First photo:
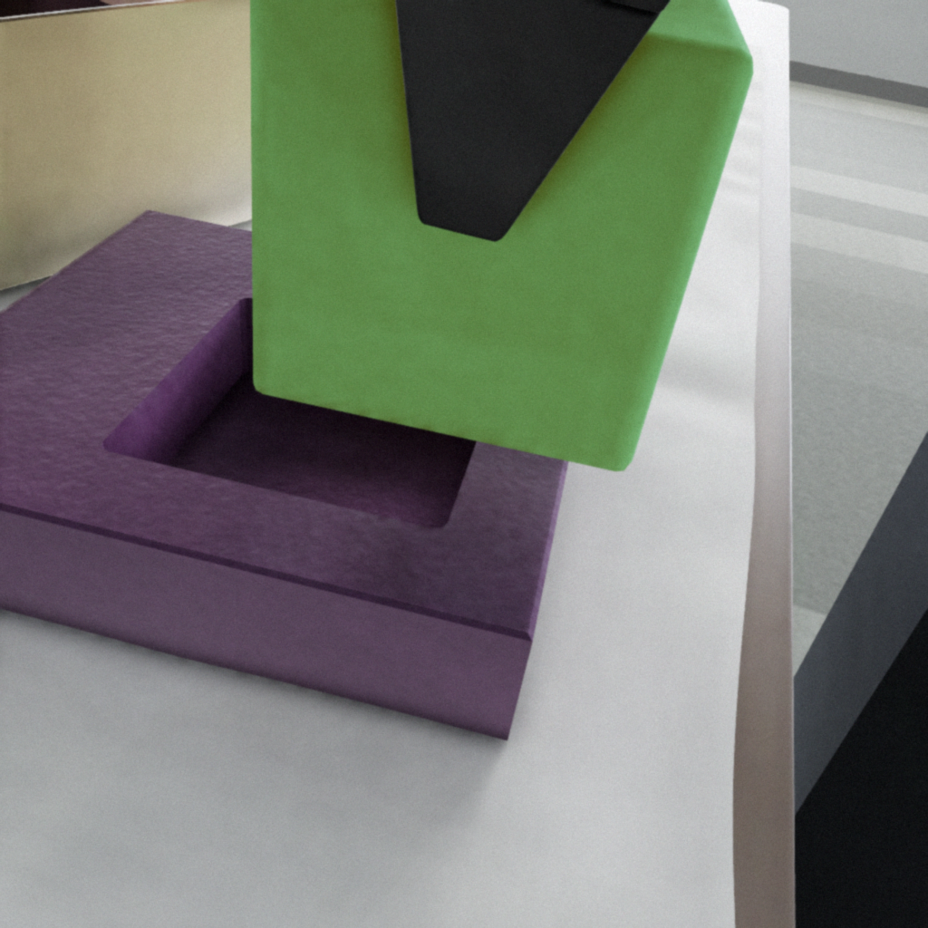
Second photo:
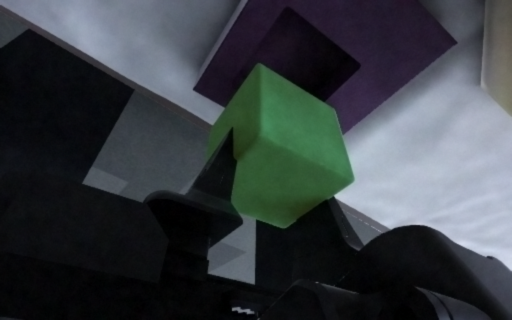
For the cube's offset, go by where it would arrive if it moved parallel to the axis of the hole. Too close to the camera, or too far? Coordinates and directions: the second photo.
Too far.

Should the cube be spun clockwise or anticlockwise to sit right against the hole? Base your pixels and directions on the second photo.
clockwise

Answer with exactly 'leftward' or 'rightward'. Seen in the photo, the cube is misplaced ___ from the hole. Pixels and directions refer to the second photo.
leftward

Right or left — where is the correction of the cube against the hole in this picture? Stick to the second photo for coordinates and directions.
Right
